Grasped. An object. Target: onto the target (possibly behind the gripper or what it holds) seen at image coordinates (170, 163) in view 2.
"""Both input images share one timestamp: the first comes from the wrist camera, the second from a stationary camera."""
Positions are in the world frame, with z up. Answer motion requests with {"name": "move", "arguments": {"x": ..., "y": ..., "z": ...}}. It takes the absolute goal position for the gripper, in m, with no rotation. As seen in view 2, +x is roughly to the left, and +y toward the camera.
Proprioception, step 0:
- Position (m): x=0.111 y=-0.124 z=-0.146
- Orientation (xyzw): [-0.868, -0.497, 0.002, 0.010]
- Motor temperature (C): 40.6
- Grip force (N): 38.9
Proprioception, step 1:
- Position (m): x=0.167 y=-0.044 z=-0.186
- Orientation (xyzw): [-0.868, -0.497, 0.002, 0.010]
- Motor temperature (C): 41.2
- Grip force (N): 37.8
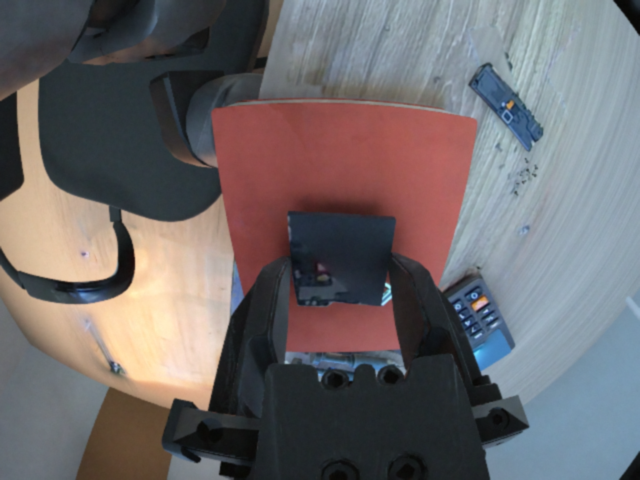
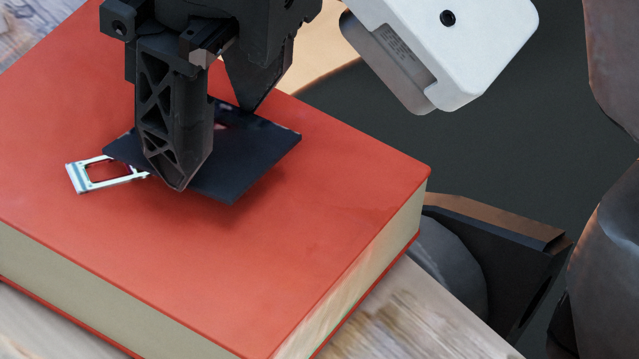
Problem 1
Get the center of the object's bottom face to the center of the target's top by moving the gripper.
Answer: {"name": "move", "arguments": {"x": 0.179, "y": -0.048, "z": -0.201}}
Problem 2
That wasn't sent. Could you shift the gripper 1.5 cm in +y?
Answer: {"name": "move", "arguments": {"x": 0.167, "y": -0.029, "z": -0.186}}
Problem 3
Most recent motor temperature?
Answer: 41.2 C
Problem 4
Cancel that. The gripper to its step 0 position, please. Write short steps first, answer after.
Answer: Now at x=0.167 y=-0.044 z=-0.186
Move by x=-0.056 y=-0.080 z=0.040
x: 0.167 - 0.056 = 0.111
y: -0.044 - 0.080 = -0.124
z: -0.186 + 0.040 = -0.146
=> {"name": "move", "arguments": {"x": 0.111, "y": -0.124, "z": -0.146}}
